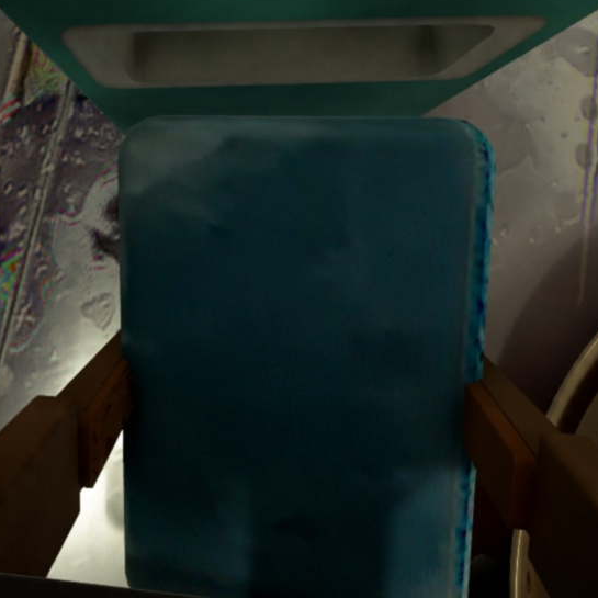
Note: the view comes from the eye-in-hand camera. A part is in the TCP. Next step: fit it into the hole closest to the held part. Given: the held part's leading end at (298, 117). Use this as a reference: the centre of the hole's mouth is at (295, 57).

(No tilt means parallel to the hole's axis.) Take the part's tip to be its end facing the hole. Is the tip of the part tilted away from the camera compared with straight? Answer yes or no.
no

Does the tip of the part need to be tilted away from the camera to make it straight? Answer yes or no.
yes

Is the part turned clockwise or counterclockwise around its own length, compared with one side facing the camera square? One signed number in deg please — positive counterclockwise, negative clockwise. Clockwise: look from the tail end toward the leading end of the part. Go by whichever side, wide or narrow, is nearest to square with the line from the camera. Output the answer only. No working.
-2

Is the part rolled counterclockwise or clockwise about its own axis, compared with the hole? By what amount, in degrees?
8 degrees counterclockwise

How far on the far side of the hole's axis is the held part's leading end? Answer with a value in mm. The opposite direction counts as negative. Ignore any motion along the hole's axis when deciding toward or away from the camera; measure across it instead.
-0.4
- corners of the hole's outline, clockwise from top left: (102, 32), (506, 23), (436, 75), (133, 83)
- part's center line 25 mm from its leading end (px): (295, 232)
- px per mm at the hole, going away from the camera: 1.7
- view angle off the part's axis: 88 degrees
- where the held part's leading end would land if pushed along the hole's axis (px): (294, 56)
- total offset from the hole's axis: 0.4 mm
